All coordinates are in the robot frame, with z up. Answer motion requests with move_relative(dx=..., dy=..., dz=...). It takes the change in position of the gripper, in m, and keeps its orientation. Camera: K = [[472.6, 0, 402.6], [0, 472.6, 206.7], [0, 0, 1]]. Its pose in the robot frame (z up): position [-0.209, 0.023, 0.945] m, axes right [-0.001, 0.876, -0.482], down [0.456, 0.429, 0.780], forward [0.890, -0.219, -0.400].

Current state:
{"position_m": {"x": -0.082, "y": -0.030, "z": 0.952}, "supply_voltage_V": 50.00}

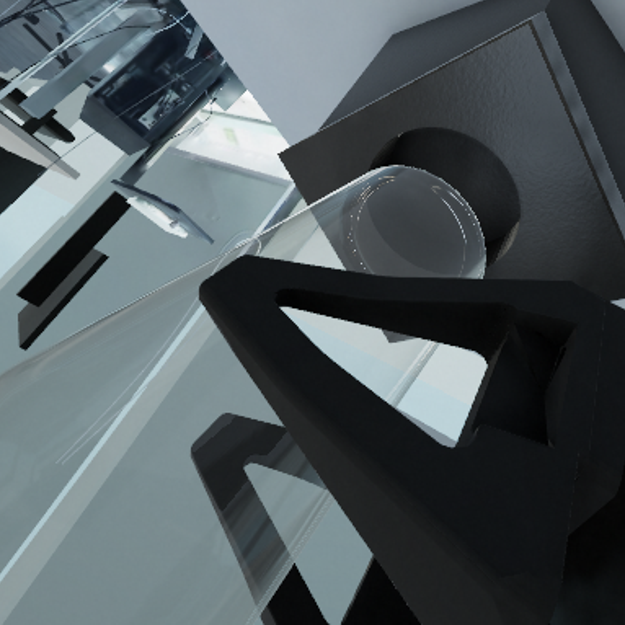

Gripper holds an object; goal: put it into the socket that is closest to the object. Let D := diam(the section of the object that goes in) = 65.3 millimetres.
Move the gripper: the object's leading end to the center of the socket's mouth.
move_relative(dx=-0.005, dy=0.003, dz=-0.017)
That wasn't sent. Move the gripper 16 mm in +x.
move_relative(dx=0.016, dy=0.000, dz=0.000)
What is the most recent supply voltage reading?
50.00 V
